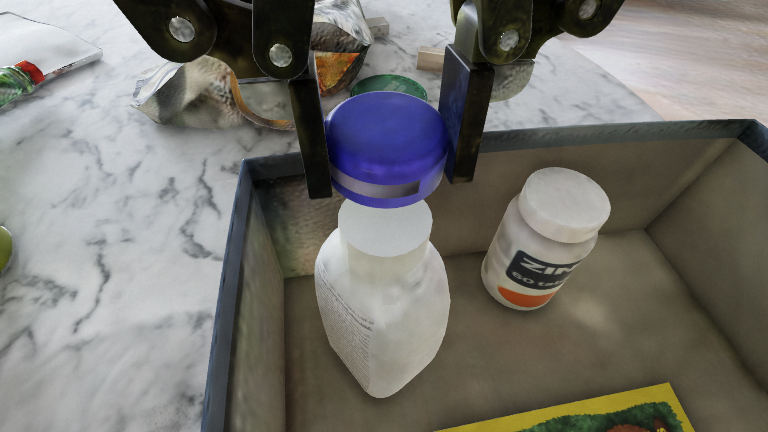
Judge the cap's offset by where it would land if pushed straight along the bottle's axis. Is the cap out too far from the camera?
Yes
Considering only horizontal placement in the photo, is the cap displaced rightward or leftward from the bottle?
It's displaced leftward.
